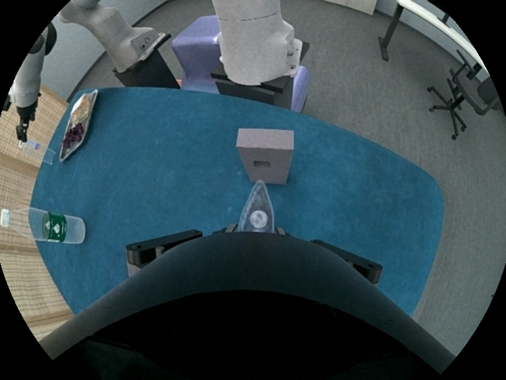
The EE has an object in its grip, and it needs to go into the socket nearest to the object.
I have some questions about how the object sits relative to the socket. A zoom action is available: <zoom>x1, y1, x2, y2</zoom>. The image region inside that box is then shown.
<zoom>220, 150, 320, 250</zoom>
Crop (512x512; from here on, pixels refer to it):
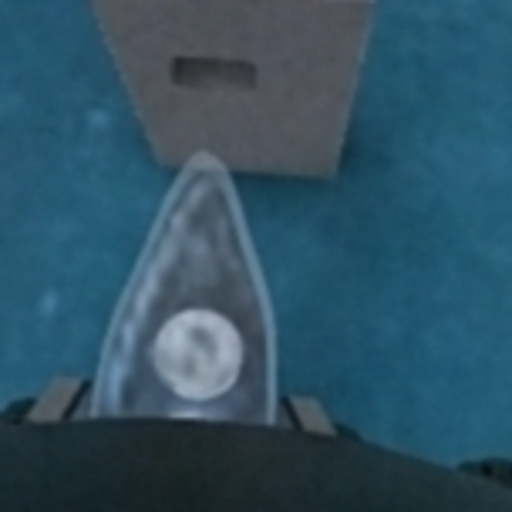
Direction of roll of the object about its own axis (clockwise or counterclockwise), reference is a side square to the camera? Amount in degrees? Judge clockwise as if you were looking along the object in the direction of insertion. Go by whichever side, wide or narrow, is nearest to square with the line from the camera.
clockwise, 1°
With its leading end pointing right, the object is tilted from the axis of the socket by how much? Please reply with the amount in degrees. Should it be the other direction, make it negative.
-1
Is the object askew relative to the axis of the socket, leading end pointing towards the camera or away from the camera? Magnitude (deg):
away, 15°
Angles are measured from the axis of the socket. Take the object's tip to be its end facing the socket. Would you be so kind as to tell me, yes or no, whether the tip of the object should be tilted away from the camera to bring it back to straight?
No
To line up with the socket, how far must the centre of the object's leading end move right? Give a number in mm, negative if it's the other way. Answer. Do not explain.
0.0
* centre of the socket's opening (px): (212, 74)
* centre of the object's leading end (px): (204, 162)
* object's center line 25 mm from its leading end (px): (195, 269)
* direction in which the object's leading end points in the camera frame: [0.09, -0.88, 0.47]
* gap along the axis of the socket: 20.4 mm
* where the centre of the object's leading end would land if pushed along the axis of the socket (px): (212, 74)
